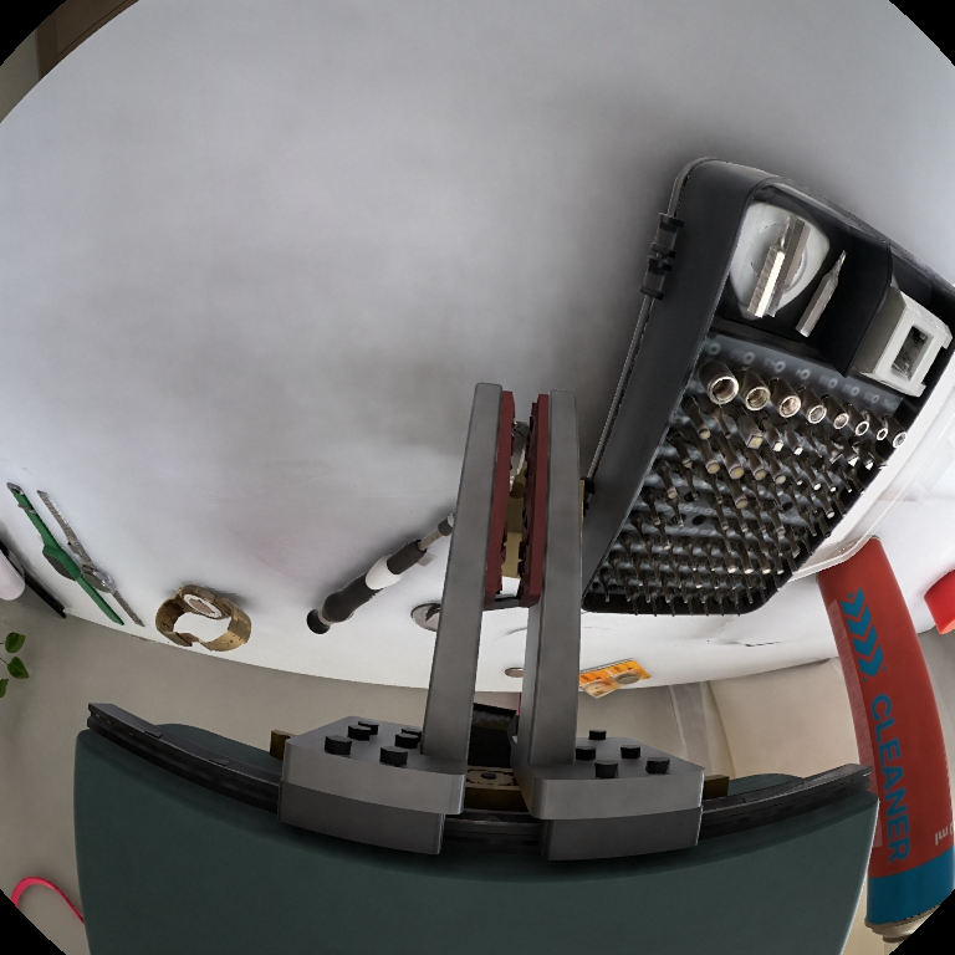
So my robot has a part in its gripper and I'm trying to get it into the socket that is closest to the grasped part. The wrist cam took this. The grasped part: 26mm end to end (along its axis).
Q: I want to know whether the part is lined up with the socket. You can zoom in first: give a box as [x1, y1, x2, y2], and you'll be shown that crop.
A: [470, 400, 600, 530]
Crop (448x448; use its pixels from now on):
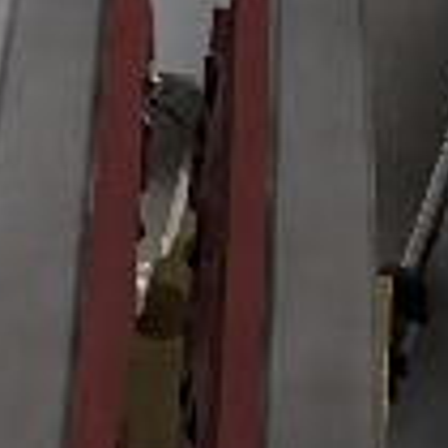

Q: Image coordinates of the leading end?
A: [130, 297]

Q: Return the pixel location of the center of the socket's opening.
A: [157, 309]

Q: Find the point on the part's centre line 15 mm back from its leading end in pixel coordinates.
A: [153, 191]

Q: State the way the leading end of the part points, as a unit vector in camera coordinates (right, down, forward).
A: [-0.05, 0.50, 0.87]

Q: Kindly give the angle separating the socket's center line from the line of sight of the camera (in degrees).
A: 30.2

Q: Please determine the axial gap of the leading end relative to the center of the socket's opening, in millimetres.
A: 1.3

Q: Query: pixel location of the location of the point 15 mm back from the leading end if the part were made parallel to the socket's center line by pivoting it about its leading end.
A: [165, 192]

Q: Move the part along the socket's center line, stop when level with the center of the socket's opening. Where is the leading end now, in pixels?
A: [127, 305]

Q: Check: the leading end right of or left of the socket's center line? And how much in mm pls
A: 2.4 mm left

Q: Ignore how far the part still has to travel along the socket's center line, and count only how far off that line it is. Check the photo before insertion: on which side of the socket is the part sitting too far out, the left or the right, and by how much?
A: The left, 2.4 mm
